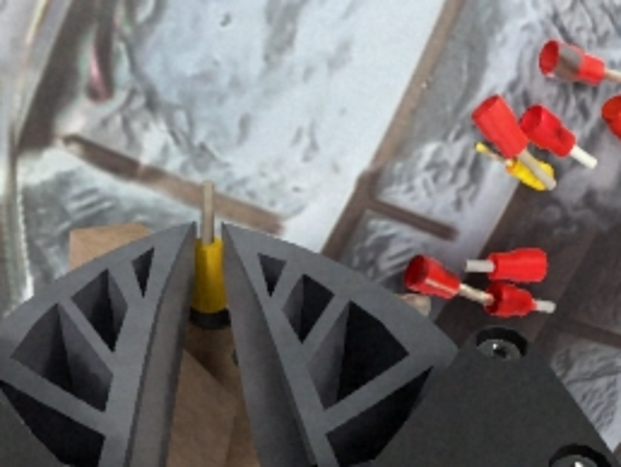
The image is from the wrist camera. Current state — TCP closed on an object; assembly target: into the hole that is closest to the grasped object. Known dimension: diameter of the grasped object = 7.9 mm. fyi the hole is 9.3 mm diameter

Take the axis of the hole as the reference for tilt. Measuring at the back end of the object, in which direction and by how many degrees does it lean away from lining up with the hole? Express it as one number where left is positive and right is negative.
+8°
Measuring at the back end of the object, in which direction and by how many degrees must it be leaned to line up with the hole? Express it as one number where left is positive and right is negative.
-8°
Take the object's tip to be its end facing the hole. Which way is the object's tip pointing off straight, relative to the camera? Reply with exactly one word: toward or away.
away
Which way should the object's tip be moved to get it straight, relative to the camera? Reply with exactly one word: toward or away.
toward
